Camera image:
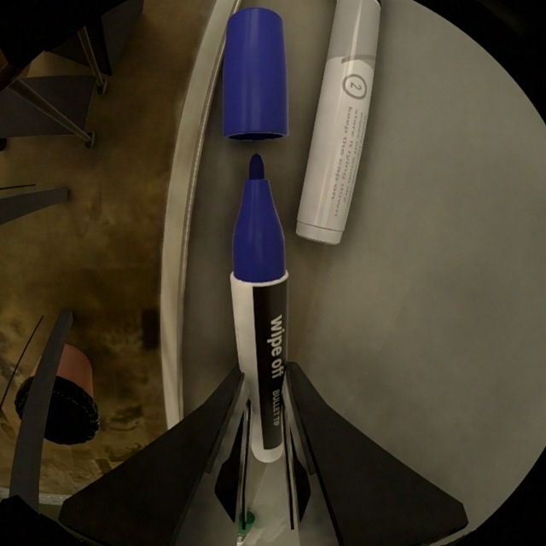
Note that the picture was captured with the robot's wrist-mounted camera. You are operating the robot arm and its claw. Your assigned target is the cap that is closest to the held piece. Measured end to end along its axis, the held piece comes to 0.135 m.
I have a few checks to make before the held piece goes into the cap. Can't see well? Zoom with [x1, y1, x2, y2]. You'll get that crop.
[180, 80, 340, 240]
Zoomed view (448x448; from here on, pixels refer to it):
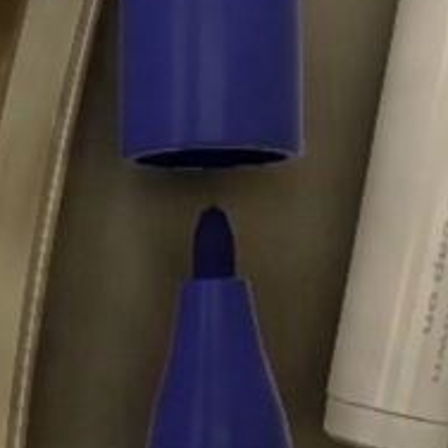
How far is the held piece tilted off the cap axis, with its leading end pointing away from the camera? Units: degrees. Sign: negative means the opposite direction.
2
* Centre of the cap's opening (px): (211, 158)
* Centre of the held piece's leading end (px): (212, 204)
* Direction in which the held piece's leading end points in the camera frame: [-0.01, -0.93, -0.37]
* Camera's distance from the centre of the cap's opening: 7.5 cm
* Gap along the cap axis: 4.8 mm
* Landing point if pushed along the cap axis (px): (212, 155)
